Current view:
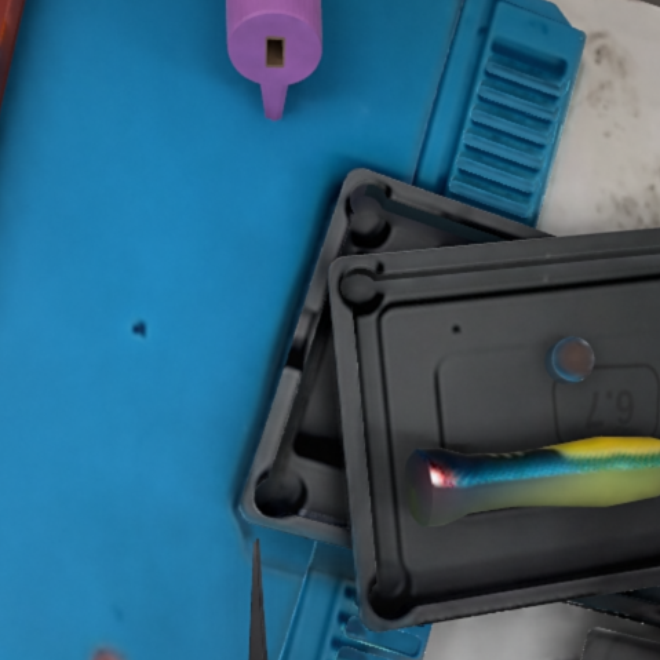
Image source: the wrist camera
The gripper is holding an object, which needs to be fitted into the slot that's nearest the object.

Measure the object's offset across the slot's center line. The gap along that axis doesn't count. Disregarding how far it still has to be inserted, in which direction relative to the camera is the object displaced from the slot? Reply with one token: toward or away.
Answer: toward
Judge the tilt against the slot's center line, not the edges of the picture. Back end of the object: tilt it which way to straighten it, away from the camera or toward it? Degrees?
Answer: Toward the camera, 4°
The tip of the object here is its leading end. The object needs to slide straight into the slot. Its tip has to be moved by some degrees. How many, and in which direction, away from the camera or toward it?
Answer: 4 degrees, away from the camera.
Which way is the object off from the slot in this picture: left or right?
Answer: left
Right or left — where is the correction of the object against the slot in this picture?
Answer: Right
